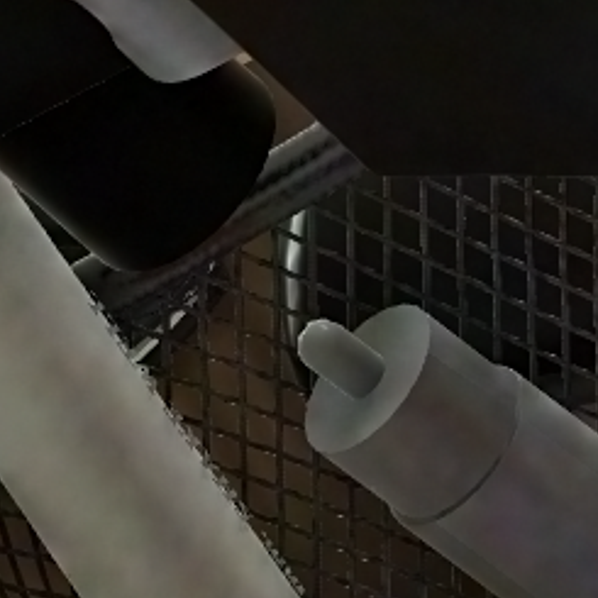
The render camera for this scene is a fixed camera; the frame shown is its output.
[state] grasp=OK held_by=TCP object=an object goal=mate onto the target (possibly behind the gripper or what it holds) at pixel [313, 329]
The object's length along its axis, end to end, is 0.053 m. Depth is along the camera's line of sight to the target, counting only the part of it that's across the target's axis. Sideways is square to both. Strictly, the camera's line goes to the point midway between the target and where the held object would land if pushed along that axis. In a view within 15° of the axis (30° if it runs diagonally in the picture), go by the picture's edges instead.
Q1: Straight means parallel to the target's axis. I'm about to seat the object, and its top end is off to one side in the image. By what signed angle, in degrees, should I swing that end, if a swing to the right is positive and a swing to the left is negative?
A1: 14°
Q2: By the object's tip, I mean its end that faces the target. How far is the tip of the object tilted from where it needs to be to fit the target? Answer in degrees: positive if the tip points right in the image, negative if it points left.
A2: +14°
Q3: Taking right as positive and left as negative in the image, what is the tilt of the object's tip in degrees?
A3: 14°
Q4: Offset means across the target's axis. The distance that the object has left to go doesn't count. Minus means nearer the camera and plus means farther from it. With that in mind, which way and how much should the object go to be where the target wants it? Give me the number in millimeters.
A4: +6 mm
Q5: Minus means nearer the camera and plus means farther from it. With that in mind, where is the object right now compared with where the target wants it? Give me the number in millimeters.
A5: -6 mm
